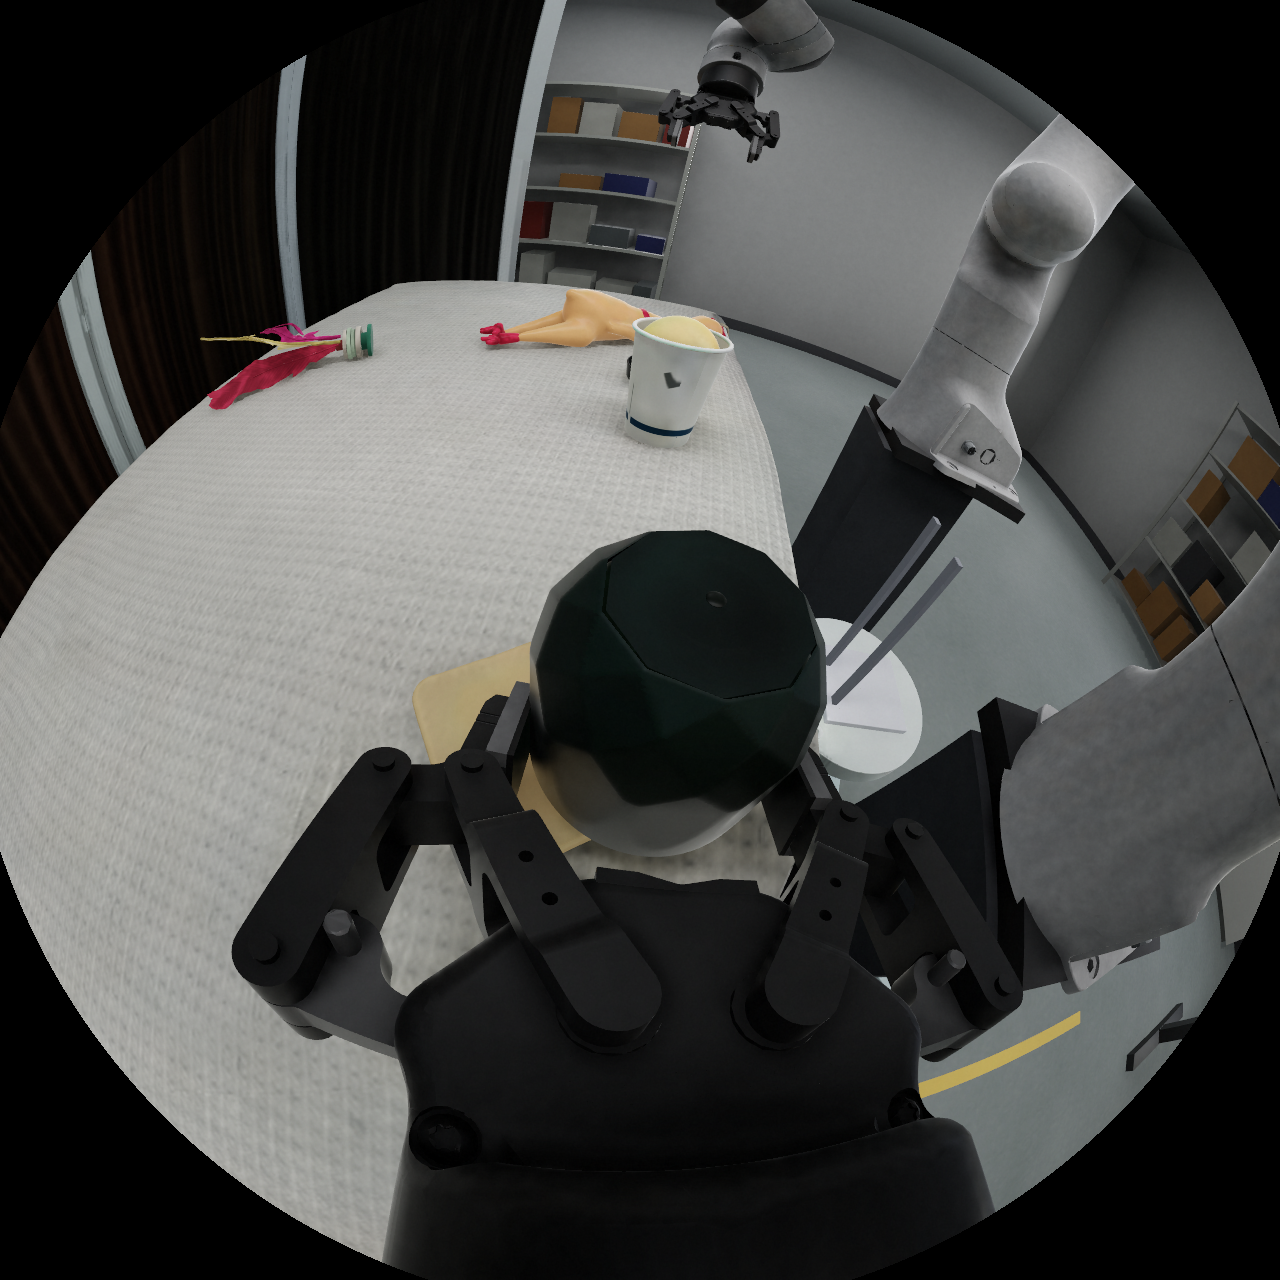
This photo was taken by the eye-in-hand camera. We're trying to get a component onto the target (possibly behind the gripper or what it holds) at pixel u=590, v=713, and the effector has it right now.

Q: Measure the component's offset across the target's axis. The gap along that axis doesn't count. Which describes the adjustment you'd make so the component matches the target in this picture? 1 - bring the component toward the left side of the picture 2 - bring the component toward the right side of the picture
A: 1
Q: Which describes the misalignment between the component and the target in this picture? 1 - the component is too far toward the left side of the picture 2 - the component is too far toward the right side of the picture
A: 2
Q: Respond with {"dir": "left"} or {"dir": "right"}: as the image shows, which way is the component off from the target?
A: {"dir": "right"}
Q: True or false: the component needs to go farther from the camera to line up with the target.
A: True
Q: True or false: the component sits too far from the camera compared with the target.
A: False
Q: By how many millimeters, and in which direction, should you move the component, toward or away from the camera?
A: 6.9 mm away from the camera
